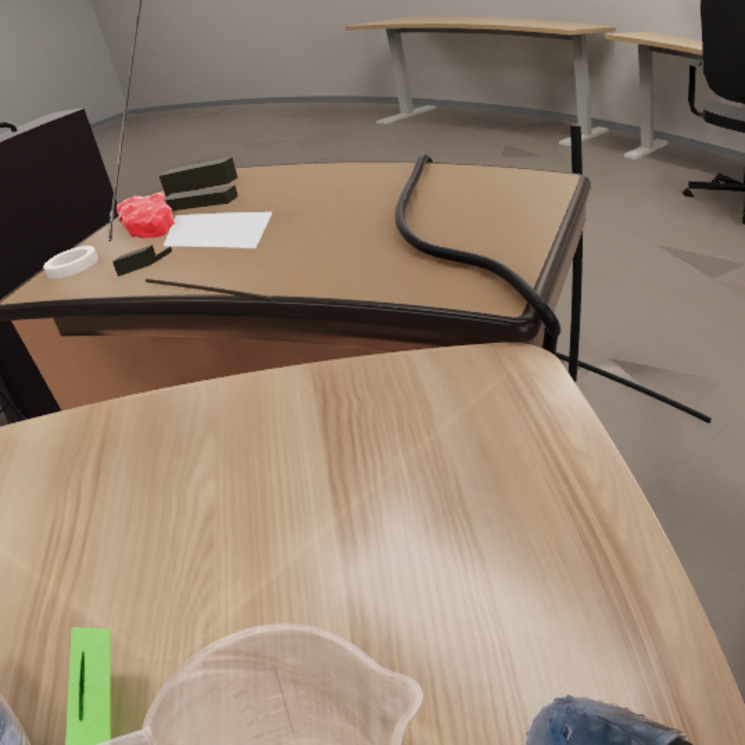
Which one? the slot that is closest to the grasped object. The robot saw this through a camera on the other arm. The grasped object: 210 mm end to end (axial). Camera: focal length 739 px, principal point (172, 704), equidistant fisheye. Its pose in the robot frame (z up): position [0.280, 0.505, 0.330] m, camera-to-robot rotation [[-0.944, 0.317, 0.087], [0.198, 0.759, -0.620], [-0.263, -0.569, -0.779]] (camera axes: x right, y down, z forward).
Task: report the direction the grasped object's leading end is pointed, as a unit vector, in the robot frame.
[0.39, -0.02, -0.92]
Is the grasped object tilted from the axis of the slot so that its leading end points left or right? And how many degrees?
0 deg
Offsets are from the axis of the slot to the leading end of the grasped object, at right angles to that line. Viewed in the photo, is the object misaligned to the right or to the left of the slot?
Left
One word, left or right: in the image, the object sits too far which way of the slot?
left
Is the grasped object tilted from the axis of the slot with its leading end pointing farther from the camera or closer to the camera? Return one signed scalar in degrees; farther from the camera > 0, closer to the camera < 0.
1
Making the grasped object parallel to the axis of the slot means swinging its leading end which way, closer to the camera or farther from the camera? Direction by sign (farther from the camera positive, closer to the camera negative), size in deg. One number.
-1
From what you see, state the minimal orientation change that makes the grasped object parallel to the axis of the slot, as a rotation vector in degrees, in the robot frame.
[1, -1, 0]
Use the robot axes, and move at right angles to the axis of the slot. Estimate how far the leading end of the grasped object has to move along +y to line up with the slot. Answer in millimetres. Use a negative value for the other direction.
8.2
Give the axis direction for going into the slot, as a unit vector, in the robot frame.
[0.40, 0.00, -0.92]
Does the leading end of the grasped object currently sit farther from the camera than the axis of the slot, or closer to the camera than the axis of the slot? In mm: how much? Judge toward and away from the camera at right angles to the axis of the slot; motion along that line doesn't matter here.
Farther, 7.5 mm
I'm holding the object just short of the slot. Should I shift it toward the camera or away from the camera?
I should shift it toward the camera.
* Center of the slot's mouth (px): (81, 684)
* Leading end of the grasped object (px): (111, 225)
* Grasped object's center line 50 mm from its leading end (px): (128, 78)
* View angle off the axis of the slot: 42 deg
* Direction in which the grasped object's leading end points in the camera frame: [-0.13, 0.63, 0.76]
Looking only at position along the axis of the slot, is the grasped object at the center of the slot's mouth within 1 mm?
No
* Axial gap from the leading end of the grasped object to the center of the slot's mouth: 210.6 mm
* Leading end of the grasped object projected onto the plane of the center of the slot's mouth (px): (72, 672)
